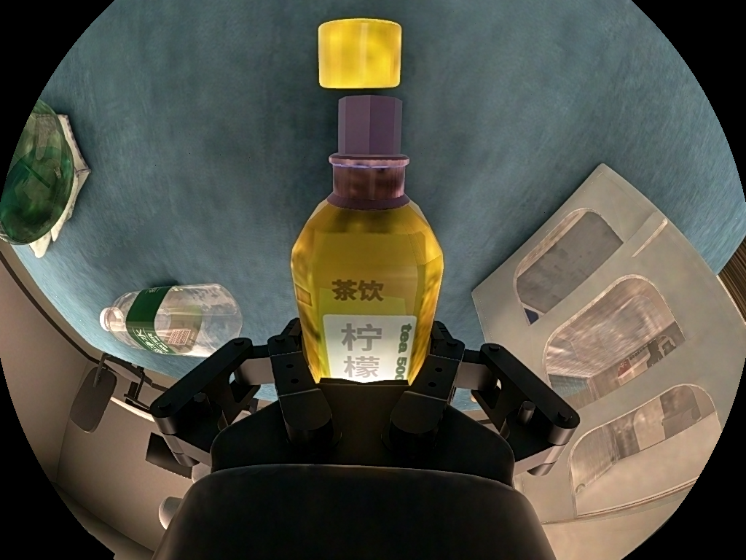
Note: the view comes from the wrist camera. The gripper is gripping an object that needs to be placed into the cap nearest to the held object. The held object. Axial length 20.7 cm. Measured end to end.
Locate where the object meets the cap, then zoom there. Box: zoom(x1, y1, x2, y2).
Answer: zoom(240, 10, 500, 270)
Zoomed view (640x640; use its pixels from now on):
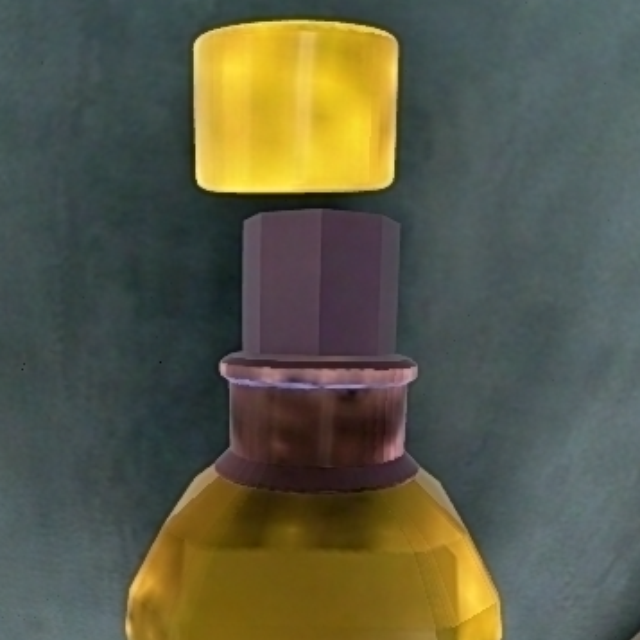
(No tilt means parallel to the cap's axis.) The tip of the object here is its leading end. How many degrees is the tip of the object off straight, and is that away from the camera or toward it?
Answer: 15°, away from the camera
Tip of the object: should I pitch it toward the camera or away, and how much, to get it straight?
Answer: Toward, 15°
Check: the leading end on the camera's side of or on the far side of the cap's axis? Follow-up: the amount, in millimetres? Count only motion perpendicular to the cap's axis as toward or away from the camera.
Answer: Hard to tell from this view: probably between 3.0 mm to the camera's side and 11.0 mm to the far side. A closer look or another angle would help.
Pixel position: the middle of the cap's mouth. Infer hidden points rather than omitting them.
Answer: (294, 184)
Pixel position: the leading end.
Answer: (321, 219)
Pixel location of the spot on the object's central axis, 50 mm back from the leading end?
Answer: (315, 512)
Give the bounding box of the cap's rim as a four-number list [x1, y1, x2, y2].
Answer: [210, 178, 379, 192]
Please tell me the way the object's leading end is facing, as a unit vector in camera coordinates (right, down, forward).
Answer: [0.02, -0.85, -0.53]
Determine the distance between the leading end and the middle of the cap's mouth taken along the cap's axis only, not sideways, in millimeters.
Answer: 5.8 mm
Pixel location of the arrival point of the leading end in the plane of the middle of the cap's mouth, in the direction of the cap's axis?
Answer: (322, 184)
